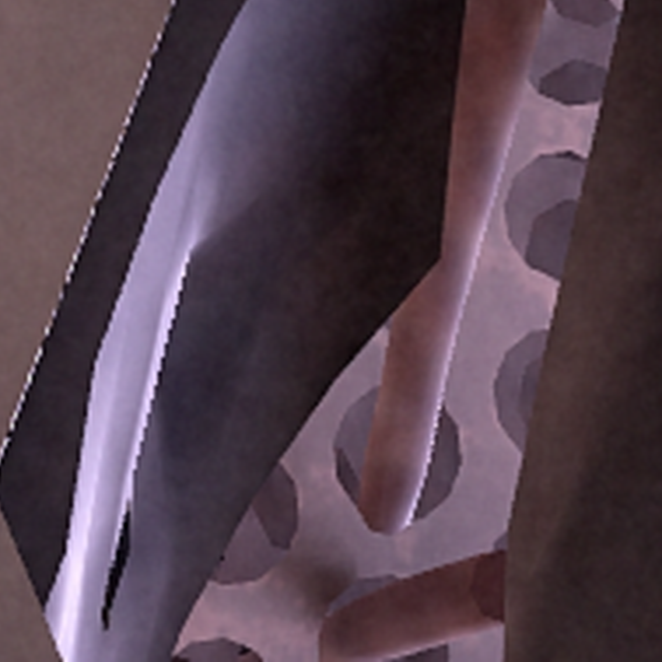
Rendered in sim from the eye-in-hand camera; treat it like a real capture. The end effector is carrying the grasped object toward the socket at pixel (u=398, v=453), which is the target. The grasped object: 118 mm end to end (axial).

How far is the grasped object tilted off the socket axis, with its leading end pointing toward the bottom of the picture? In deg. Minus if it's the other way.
7

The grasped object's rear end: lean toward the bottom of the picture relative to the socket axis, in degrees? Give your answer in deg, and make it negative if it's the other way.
-7
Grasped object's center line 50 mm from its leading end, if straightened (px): (582, 427)

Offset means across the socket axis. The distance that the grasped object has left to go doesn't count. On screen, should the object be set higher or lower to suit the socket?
higher

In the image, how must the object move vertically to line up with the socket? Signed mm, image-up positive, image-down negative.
+3.7 mm

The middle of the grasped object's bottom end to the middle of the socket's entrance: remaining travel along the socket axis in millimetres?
Can't tell exactly from nearly end-on: about 2 to 21 mm. A side view would settle it.
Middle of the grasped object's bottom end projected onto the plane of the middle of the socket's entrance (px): (356, 517)

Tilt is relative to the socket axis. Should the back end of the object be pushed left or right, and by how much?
Right, 7°

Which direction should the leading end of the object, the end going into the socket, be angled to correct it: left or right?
left
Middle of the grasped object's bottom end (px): (386, 505)
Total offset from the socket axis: 4.5 mm
